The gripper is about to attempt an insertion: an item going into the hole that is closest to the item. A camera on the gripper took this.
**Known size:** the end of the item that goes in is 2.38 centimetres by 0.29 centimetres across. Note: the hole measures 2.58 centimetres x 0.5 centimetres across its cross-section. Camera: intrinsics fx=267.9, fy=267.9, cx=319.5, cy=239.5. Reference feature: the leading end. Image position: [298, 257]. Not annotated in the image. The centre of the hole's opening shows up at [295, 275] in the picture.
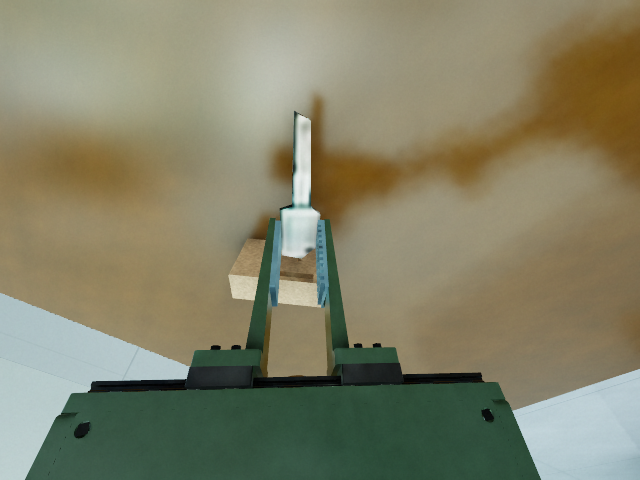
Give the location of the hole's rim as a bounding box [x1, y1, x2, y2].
[277, 270, 313, 279]
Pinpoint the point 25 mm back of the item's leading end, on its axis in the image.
[299, 226]
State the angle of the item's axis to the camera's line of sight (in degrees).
50.3
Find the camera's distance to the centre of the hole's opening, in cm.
19.6 cm
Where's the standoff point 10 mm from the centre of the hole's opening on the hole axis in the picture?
[295, 264]
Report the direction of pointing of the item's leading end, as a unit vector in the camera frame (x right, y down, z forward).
[-0.06, 0.81, 0.59]
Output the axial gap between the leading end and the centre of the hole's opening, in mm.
16.8
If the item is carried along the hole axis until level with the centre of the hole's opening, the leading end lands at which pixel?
[298, 275]
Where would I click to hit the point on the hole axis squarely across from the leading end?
[295, 257]
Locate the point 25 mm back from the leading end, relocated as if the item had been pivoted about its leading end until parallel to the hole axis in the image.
[299, 226]
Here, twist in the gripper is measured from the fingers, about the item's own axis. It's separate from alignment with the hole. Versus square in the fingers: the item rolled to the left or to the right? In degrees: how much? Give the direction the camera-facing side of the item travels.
5.6 deg right
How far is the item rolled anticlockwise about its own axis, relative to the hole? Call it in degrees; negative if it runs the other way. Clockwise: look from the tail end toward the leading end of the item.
13.5
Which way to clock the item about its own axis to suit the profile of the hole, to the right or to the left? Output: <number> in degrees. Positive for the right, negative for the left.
-13.5
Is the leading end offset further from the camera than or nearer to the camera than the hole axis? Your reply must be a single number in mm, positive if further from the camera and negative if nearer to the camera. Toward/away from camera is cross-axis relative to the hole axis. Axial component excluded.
-0.2
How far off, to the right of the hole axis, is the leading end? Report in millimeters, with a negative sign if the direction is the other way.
2.0
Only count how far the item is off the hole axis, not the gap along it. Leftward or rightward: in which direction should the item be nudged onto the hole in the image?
Leftward
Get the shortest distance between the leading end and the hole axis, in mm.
2.0
